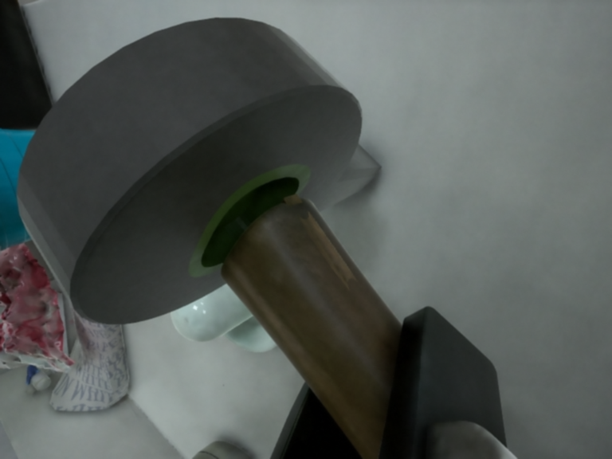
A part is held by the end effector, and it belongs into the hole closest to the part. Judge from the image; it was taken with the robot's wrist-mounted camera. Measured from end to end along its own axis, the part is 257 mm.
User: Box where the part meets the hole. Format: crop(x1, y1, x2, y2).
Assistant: crop(140, 80, 400, 340)
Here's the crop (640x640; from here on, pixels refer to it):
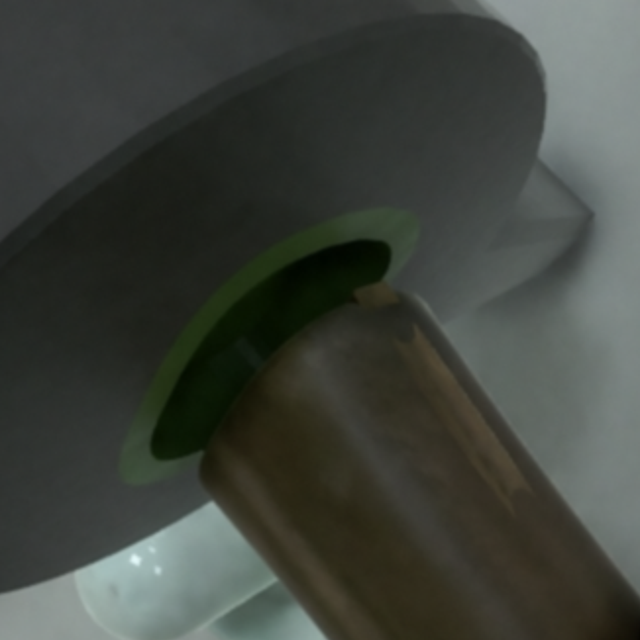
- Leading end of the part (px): (300, 379)
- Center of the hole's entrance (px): (273, 356)
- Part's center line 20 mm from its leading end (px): (408, 514)
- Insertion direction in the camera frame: [-0.65, -0.74, 0.21]
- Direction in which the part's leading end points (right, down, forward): [-0.63, -0.75, 0.21]
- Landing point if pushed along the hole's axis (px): (283, 359)
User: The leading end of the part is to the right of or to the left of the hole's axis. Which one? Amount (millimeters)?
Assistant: 1 mm right
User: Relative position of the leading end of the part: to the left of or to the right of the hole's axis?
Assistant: Right
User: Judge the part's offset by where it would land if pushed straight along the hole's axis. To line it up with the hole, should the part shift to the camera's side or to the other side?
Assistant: the camera's side
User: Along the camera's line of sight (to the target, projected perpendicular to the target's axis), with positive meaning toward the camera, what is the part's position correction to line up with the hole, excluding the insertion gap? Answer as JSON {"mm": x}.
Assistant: {"mm": 3}
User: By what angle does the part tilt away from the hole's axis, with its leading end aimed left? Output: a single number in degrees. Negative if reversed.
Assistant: -1
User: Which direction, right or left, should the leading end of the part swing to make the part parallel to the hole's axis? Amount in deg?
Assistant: 1° left
